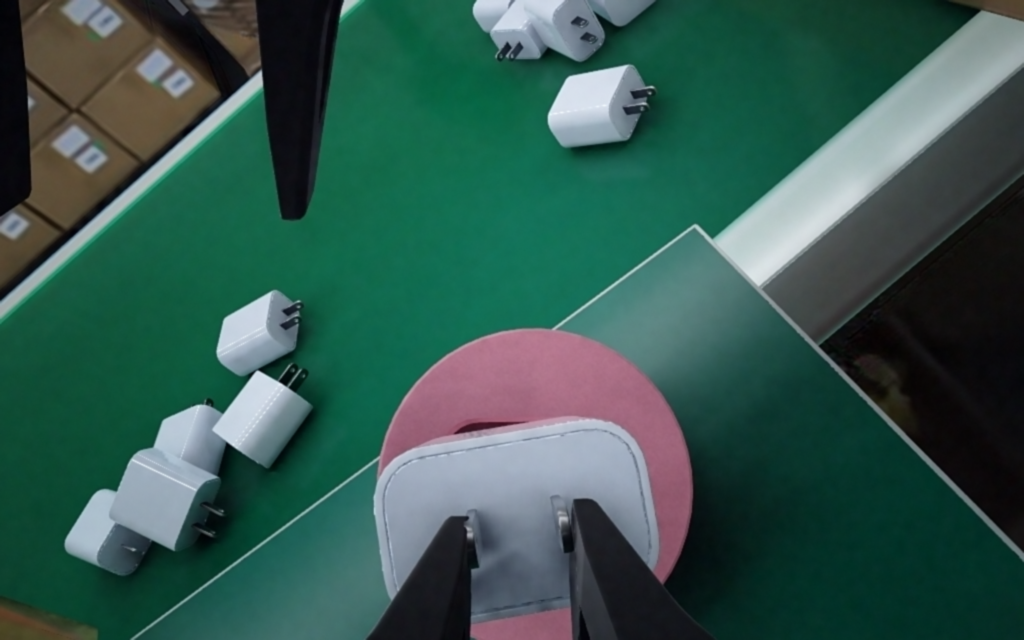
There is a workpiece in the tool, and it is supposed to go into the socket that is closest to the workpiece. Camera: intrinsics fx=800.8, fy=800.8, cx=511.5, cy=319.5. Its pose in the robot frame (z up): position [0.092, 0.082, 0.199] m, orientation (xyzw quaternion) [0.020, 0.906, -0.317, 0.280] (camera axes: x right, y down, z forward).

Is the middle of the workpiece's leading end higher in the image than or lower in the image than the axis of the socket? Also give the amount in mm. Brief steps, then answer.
Leading end at [513, 492], socket at [535, 483]
Gap along the axis ≈ 34.2 mm
Pushed straight in, it lands at [513, 489]
Its miss has a component of 5.6 px down in the image
Scale that way ≈ 4.16 px/mm
Offset = 5.6 / 4.16 = 1.3 mm
=> Lower, 1.3 mm

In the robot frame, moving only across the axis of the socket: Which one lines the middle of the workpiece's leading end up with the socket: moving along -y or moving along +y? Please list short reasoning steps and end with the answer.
Move right ≈ 5.4 mm, along [-0.84, -0.14, -0.52]
Move down in the image ≈ -1.3 mm, along [0.12, 0.89, -0.43]
y: 5.4 × -0.14 + -1.3 × 0.89 = -1.9 mm
=> -y

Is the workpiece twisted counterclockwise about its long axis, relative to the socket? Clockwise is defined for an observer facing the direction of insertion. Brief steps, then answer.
Across its leading end, its midline runs from [411, 510] to [615, 475]
Matched to the socket, that would run from [410, 494] to [617, 491]
So it's rolled about 9° counterclockwise
=> Yes

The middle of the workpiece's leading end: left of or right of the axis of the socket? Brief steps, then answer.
Leading end at [513, 492], socket at [535, 483]
Gap along the axis ≈ 34.2 mm
Pushed straight in, it lands at [513, 489]
Its miss has a component of 21.9 px left
Scale that way ≈ 4.08 px/mm
Offset = 21.9 / 4.08 = 5.4 mm
=> Left

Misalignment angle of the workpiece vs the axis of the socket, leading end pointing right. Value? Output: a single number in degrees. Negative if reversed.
0

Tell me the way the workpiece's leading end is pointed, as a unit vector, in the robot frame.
[0.52, -0.49, -0.70]

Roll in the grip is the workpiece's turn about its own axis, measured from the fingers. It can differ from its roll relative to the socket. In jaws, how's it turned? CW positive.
-9°

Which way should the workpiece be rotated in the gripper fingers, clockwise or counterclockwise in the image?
Clockwise

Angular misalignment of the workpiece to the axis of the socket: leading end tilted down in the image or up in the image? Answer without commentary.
Up

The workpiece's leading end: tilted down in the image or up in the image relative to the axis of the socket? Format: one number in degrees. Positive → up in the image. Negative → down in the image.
5

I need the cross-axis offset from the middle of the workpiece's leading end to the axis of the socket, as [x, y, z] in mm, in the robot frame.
[-4.7, -2.0, -2.2]

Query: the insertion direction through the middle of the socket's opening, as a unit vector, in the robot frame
[0.53, -0.42, -0.74]
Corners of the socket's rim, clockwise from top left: [438, 418], [628, 415], [634, 551], [438, 554]
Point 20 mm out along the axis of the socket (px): [537, 485]
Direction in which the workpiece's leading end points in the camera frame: [-0.01, 0.11, 0.99]
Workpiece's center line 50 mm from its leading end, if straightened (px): [516, 501]
